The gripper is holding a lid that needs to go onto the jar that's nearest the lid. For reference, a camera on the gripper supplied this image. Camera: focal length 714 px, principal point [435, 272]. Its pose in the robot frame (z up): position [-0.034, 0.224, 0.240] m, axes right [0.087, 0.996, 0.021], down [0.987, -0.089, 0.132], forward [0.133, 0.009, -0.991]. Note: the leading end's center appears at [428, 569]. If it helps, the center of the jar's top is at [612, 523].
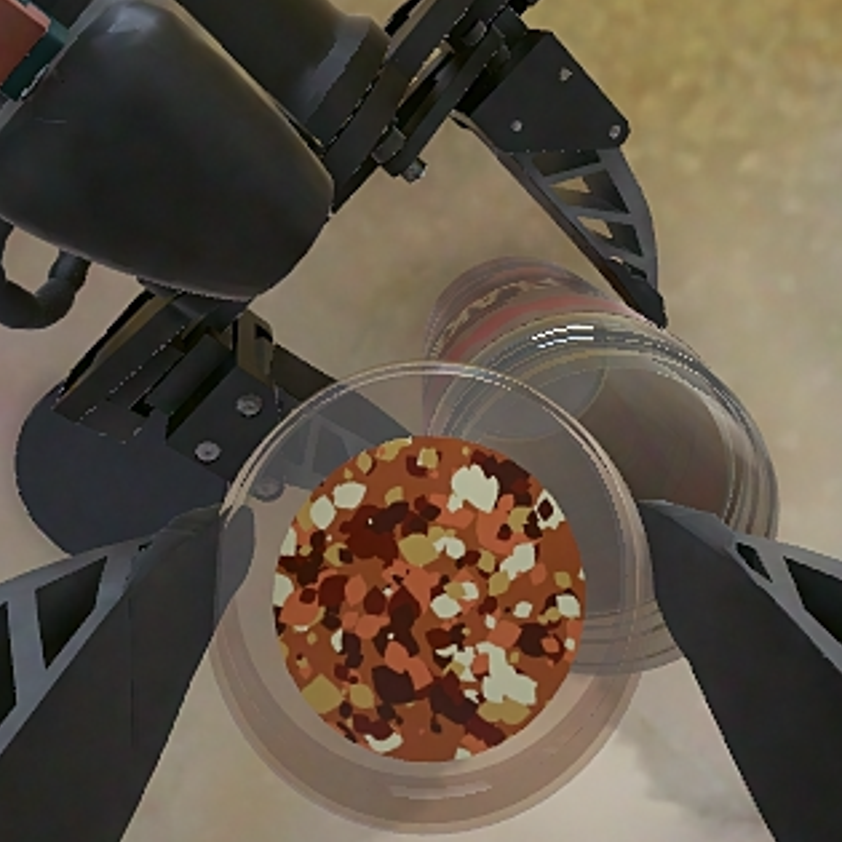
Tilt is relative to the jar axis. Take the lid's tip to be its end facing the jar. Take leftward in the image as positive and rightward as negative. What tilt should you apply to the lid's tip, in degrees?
-4°
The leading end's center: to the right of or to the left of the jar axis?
left
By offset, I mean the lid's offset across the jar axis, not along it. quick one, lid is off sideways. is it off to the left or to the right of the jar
to the left
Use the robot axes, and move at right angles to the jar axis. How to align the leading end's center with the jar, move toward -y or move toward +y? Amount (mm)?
31 mm +y
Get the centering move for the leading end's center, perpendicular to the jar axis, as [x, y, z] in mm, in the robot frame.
[-0.5, 31.3, 0.0]
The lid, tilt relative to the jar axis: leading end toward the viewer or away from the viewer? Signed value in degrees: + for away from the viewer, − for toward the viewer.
13
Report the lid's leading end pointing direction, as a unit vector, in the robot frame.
[0.24, -0.02, -0.97]
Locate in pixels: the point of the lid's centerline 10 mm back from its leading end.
[429, 590]
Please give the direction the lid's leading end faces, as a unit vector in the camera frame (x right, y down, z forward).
[-0.02, 0.11, 0.99]
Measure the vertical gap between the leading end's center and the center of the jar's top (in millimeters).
8
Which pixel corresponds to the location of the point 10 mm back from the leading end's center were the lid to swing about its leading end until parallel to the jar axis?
[429, 606]
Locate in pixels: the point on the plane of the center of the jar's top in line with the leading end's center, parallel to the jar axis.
[428, 543]
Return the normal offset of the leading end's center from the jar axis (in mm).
31
